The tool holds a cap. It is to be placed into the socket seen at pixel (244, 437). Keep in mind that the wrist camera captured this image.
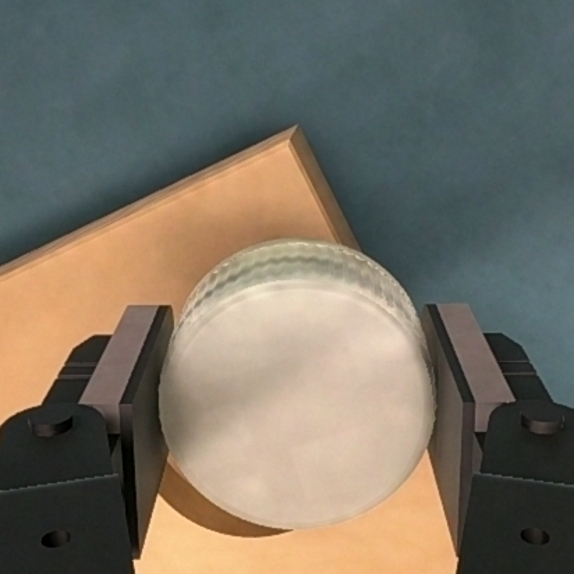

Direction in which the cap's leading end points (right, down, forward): [0.00, -0.23, 0.97]
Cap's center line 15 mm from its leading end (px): (297, 398)

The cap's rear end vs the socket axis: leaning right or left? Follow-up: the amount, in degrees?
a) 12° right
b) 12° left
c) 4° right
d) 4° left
c

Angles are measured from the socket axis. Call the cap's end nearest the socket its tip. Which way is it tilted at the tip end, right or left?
left
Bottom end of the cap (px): (298, 358)

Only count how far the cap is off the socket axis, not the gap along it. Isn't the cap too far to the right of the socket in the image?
Yes

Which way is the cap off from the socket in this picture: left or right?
right
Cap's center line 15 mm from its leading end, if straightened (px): (289, 398)

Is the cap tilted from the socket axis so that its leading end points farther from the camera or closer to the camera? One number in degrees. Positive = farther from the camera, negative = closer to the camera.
1

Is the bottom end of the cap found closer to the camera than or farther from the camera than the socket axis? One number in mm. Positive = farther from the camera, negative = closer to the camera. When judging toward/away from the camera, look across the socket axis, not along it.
-29.6

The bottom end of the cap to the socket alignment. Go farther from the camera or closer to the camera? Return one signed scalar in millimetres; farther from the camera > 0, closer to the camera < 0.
29.6
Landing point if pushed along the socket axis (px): (310, 307)
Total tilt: 5°
